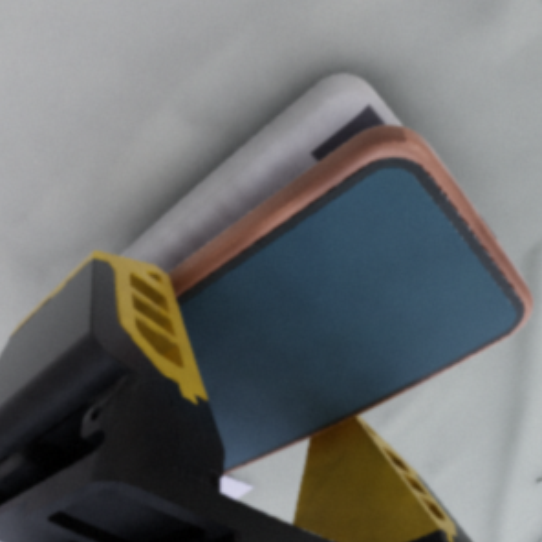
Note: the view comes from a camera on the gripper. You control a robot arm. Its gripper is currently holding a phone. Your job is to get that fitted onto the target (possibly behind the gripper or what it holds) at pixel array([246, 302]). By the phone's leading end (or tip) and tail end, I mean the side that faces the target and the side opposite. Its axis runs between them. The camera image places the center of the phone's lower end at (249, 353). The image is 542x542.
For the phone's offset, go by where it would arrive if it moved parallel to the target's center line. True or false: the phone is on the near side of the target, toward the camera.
False
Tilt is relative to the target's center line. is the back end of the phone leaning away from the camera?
yes
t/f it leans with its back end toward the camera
false
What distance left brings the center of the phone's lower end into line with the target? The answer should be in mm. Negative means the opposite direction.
1
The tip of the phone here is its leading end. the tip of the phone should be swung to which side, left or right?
left
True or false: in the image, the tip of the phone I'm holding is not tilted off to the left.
True
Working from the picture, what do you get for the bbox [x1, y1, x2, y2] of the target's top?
[48, 89, 476, 438]
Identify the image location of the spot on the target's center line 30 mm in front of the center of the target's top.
(247, 368)
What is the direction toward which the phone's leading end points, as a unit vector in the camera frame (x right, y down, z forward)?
[-0.02, -0.63, 0.77]
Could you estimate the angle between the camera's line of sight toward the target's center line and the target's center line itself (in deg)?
38°
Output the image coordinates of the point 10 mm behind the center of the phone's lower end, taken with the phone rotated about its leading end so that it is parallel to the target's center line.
(249, 376)
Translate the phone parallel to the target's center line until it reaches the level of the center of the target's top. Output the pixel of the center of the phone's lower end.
(248, 322)
